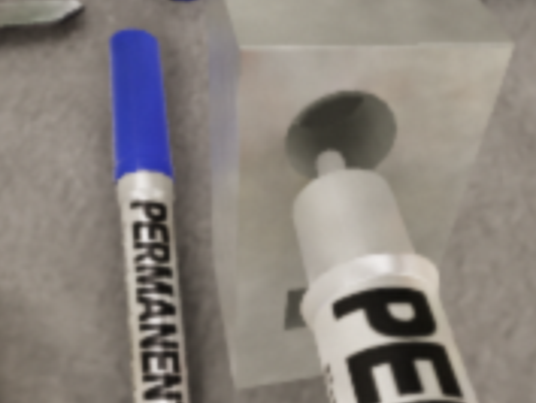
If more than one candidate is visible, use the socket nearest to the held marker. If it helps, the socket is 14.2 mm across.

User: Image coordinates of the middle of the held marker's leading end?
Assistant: (327, 154)
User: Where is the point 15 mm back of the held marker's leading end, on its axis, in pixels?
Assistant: (356, 251)
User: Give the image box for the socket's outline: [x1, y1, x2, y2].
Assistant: [285, 90, 396, 183]
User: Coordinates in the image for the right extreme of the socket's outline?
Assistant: (395, 118)
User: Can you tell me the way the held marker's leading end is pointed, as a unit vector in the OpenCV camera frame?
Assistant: [-0.25, -0.76, 0.60]
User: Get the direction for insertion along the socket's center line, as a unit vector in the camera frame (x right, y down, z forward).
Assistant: [-0.28, -0.72, 0.64]
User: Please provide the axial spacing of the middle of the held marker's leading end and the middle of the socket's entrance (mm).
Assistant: 2.9 mm
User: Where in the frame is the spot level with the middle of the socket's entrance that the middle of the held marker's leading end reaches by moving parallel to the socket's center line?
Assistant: (321, 139)
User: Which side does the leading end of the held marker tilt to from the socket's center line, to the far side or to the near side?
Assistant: Near side
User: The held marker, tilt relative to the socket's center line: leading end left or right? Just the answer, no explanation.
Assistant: Right
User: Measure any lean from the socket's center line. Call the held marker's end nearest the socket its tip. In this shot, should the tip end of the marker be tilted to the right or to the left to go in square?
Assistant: It should be tilted to the left.
